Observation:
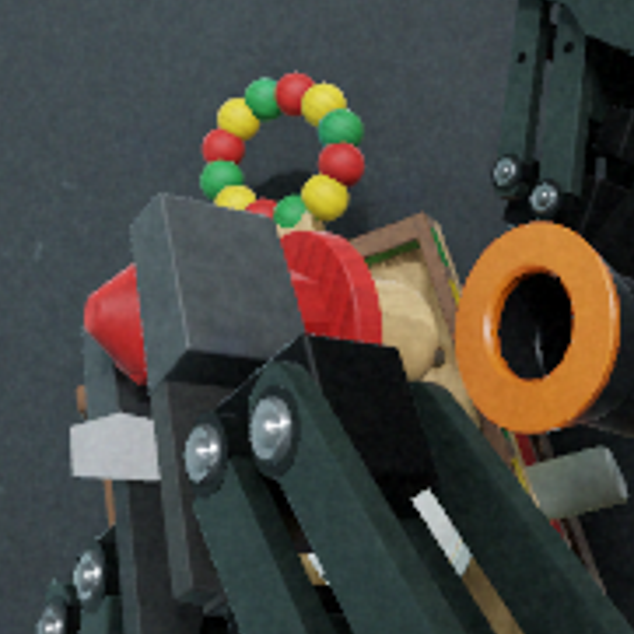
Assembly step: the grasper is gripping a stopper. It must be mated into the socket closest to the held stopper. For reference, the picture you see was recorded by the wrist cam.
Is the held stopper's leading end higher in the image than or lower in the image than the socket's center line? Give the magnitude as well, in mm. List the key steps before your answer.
Leading end at (403, 337), socket at (526, 323)
Gap along the axis ≈ 15.0 mm
Pushed straight in, it lands at (488, 362)
Its miss has a component of 48.7 px down in the image
Scale that way ≈ 7.56 px/mm
Offset = 48.7 / 7.56 = 6.4 mm
Answer: lower, 6.4 mm
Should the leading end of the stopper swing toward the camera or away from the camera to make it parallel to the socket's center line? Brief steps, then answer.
If it were straight, the stopper would be seen about 52° from end-on
It's seen about 47° from end-on
Its back end leans 52 - 47 = 5° toward the camera, so its leading end points away from the camera
Answer: toward
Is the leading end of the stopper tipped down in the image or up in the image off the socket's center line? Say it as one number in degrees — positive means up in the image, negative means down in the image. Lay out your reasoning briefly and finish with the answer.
Leading end at (403, 337)
30 mm back along its center line: (210, 322)
If it were straight, that would be at (208, 278)
The difference has a component of 40.5 px down in the image
At about 8.73 px/mm, that's 40.5 / 8.73 = 4.6 mm
Its back end leans asin(4.6 / 30) = 9° that way, so its leading end points up in the image
Answer: 9
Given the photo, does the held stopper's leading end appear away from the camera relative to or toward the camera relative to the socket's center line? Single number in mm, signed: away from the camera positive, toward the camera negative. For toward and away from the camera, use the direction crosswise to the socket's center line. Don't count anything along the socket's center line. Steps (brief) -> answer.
Leading end at (403, 337), socket at (526, 323)
Gap along the axis ≈ 15.0 mm
Pushed straight in, it lands at (488, 362)
Its miss has a component of 28.3 px away from the camera
Scale that way ≈ 5.49 px/mm
Offset = 28.3 / 5.49 = 5.2 mm
Answer: 5.2
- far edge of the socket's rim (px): (487, 312)
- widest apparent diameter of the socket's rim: 112 px
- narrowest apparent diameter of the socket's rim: 83 px
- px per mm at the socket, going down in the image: 7.6
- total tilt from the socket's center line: 10°
